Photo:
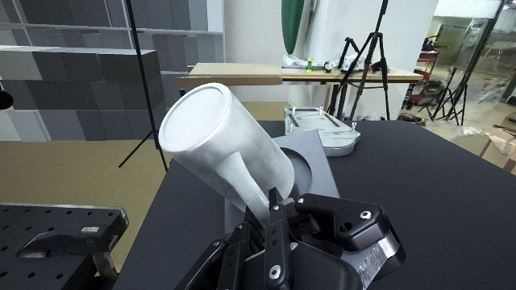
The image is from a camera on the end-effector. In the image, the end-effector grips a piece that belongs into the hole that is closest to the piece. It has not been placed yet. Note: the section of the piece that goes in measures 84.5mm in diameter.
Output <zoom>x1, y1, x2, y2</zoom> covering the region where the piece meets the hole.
<zoom>170, 80, 380, 290</zoom>
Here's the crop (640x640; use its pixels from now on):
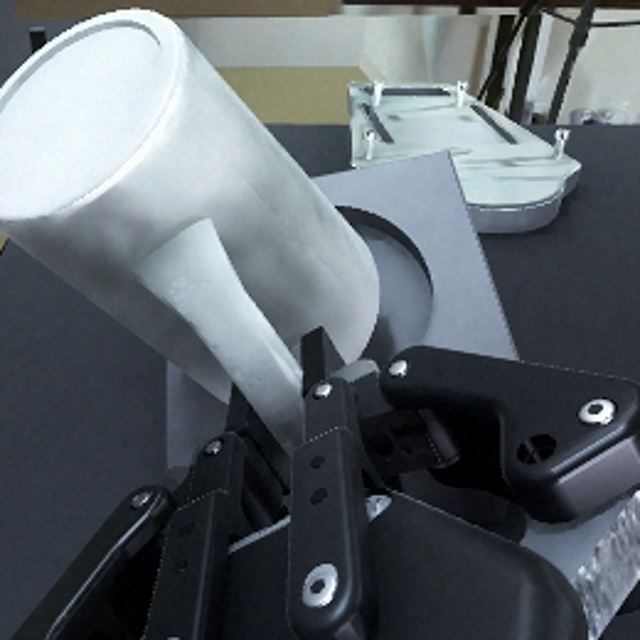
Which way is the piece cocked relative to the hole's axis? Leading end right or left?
right
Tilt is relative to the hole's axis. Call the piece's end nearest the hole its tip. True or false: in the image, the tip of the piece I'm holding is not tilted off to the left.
True
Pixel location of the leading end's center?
(278, 304)
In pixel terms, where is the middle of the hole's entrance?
(322, 294)
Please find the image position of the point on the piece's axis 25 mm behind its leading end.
(249, 277)
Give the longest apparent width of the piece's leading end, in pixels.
215 px
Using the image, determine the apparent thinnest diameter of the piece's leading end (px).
177 px
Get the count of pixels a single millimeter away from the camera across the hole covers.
2.2
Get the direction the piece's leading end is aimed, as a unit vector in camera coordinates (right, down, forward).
[0.44, 0.52, 0.73]
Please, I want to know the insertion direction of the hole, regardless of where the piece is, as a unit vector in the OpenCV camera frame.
[0.21, 0.57, 0.79]
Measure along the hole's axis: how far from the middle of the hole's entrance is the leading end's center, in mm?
10.5 mm
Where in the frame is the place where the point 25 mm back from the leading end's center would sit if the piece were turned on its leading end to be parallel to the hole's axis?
(264, 274)
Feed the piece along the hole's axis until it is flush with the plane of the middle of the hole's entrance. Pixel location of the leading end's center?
(283, 316)
